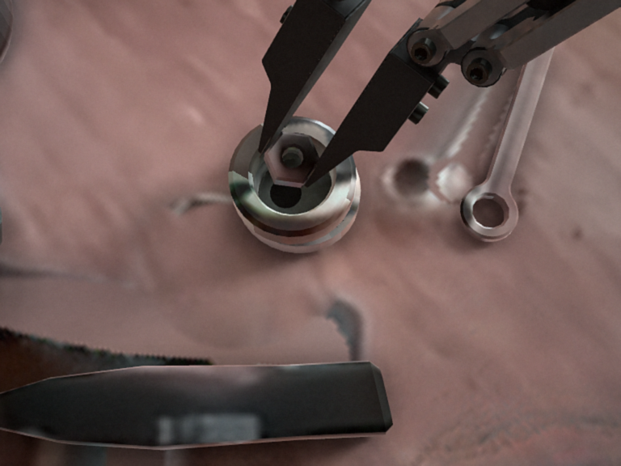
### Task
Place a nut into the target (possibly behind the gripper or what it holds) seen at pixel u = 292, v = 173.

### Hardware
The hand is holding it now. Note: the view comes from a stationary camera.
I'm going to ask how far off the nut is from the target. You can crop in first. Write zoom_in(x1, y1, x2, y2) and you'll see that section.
zoom_in(190, 70, 360, 240)
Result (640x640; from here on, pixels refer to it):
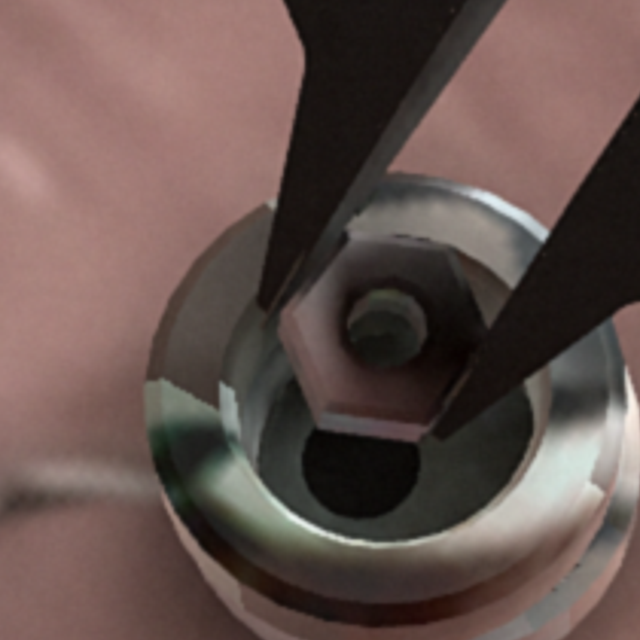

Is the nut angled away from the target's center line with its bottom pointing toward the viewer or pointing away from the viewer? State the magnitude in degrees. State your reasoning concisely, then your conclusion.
Bottom at (381, 349)
10 mm back along its center line: (387, 325)
If it were straight, that would be at (379, 302)
The difference has a component of 22.9 px toward the viewer
At about 12.66 px/mm, that's 22.9 / 12.66 = 1.8 mm
Its rear end leans asin(1.8 / 10) = 10° that way, so its bottom points away from the viewer
Final answer: 10 degrees away

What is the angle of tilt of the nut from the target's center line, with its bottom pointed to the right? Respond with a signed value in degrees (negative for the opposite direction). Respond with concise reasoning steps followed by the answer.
Bottom at (381, 349)
10 mm back along its center line: (387, 325)
If it were straight, that would be at (379, 302)
The difference has a component of 7.4 px to the right
At about 13.5 px/mm, that's 7.4 / 13.5 = 0.5 mm
Its rear end leans asin(0.5 / 10) = 3° that way, so its bottom points to the left
Final answer: -3

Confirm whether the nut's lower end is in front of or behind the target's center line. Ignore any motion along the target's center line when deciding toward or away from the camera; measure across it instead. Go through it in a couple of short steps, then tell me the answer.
Bottom at (381, 349), target at (384, 388)
Gap along the axis ≈ 4.4 mm
Pushed straight in, it lands at (382, 368)
Its miss has a component of 20.0 px away from the viewer
Scale that way ≈ 12.06 px/mm
Offset = 20.0 / 12.06 = 1.7 mm
Final answer: Behind

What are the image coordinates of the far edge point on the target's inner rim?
(378, 237)

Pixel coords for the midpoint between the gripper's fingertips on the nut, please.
(350, 387)

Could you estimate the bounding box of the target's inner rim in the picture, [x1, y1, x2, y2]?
[223, 238, 545, 543]

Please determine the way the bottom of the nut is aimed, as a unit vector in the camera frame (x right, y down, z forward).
[-0.07, 0.10, 0.99]

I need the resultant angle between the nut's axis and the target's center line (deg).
11
